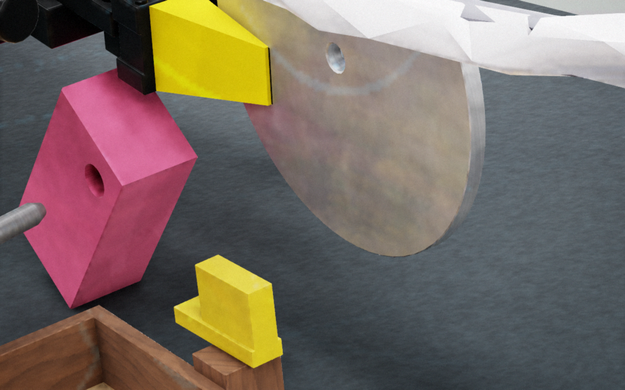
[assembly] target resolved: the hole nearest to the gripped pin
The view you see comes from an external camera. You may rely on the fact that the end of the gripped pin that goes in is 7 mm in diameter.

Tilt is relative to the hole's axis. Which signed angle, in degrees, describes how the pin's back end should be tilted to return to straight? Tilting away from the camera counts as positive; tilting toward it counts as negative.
+12°

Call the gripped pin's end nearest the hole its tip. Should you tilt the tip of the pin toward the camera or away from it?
toward

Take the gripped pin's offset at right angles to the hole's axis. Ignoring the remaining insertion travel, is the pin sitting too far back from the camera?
Yes.

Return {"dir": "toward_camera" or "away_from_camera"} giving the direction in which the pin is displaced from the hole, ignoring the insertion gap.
{"dir": "away_from_camera"}

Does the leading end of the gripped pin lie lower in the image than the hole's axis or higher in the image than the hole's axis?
lower

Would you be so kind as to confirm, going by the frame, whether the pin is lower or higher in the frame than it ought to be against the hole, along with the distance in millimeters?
Lower, 2.1 mm

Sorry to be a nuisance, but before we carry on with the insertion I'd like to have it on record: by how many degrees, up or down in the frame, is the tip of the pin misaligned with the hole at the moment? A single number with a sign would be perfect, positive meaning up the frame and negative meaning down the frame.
+5°

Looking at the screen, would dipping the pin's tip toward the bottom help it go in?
Yes

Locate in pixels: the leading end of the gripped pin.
(41, 209)

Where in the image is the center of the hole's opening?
(94, 180)

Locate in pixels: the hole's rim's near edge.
(101, 178)

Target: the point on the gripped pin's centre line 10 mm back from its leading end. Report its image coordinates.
(16, 222)

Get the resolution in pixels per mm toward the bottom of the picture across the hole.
3.5

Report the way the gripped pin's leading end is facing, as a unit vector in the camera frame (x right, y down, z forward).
[0.66, -0.37, 0.66]

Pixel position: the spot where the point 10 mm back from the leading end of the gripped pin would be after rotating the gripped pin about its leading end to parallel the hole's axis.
(11, 220)

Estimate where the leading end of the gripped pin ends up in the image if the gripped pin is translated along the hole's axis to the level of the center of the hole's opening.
(94, 188)
